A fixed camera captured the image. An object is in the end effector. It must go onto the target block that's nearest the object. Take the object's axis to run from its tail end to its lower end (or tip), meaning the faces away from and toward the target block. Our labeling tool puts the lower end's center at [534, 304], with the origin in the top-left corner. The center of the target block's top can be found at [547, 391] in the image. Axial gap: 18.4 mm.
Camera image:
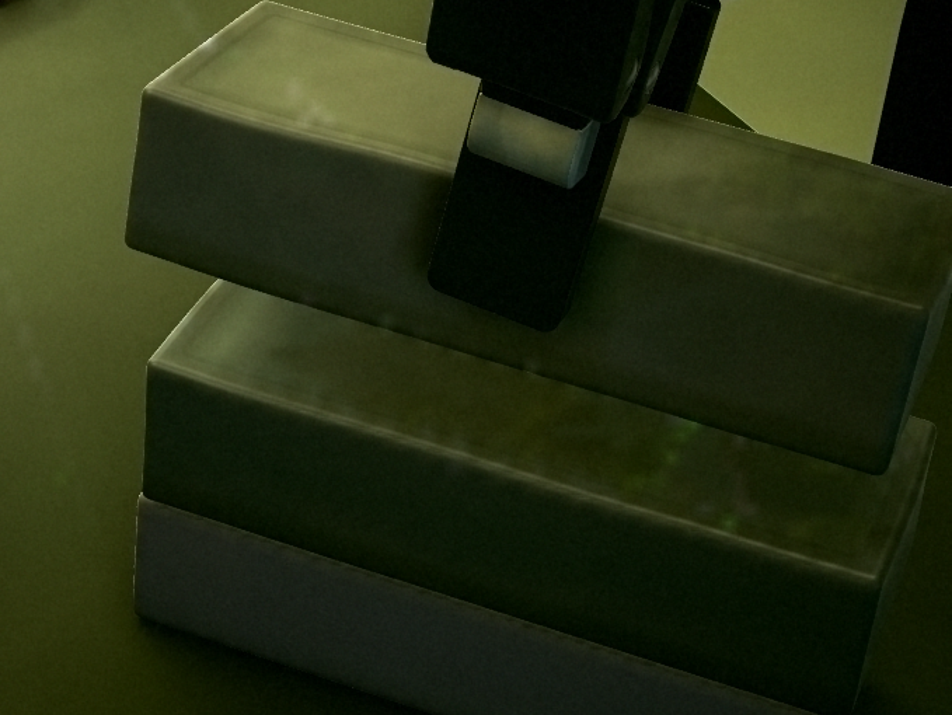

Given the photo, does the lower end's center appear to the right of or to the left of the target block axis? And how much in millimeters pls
4.2 mm left
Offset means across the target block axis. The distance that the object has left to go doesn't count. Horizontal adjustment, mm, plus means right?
4.2 mm
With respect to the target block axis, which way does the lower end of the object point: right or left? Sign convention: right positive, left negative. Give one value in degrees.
-2
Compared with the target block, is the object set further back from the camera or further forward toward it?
Further forward
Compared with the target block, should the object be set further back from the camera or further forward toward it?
Further back
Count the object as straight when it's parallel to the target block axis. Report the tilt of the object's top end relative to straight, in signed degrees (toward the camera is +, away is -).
-6°
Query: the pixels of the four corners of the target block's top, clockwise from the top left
[264, 225], [945, 418], [882, 586], [142, 363]
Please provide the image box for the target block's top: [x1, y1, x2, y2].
[142, 225, 945, 586]
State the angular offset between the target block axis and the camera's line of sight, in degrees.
56
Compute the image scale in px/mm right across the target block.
6.0
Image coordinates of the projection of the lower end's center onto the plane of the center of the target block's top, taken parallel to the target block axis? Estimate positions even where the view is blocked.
[521, 396]
